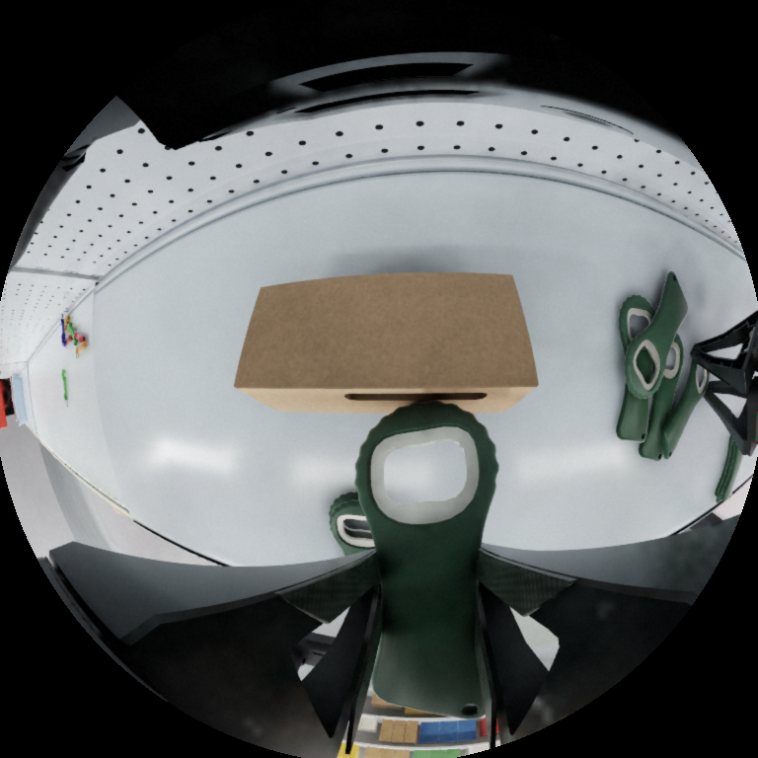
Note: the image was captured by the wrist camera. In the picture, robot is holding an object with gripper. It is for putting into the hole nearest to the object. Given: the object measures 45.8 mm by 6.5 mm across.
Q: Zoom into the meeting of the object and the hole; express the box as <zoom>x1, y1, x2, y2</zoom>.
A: <zoom>150, 280, 580, 710</zoom>
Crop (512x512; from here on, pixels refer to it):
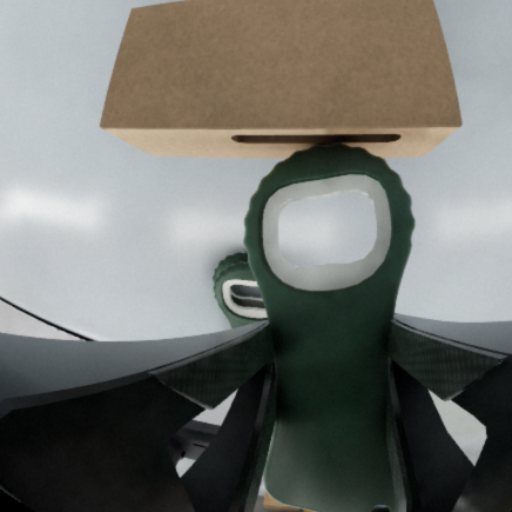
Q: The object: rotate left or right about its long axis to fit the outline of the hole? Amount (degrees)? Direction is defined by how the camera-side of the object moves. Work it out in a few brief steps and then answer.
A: Across its leading end, its midline runs from [293, 151] to [342, 140]
Matched to the hole, that would run from [291, 148] to [343, 143]
So it's rolled about 16° left
Answer: right, 16°
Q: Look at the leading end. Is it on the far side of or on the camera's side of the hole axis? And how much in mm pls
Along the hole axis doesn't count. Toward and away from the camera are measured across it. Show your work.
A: Leading end at [317, 145], hole at [316, 139]
Gap along the axis ≈ 0.6 mm
Pushed straight in, it lands at [317, 143]
Its miss has a component of 4.7 px away from the camera
Scale that way ≈ 1.01 px/mm
Offset = 4.7 / 1.01 = 4.7 mm
Answer: far side, 4.7 mm
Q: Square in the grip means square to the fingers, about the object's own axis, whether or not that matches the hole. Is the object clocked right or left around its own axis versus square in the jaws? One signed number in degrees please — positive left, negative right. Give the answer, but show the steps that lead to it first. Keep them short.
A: Across its leading end, its midline runs from [293, 151] to [342, 140]
Square in the fingers, that would run from [291, 148] to [343, 143]
So it's rolled about 14° left
Answer: +14
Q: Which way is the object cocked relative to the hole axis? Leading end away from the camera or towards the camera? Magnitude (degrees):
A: away, 12°
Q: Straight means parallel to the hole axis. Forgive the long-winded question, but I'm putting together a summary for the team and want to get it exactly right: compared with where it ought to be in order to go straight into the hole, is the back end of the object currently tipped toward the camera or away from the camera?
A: Toward
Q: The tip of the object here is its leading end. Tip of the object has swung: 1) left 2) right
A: 1
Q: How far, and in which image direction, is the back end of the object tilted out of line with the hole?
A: 6° to the right
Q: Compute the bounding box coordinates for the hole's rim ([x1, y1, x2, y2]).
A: [231, 134, 399, 143]
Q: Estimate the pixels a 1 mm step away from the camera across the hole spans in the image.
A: 1.1
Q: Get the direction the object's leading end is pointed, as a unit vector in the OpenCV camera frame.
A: [-0.03, -0.84, 0.55]
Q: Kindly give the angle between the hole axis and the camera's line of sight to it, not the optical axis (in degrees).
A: 73°
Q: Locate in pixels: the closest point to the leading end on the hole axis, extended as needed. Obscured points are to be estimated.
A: [316, 141]
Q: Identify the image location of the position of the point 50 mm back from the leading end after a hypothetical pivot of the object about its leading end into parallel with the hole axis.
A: [313, 322]
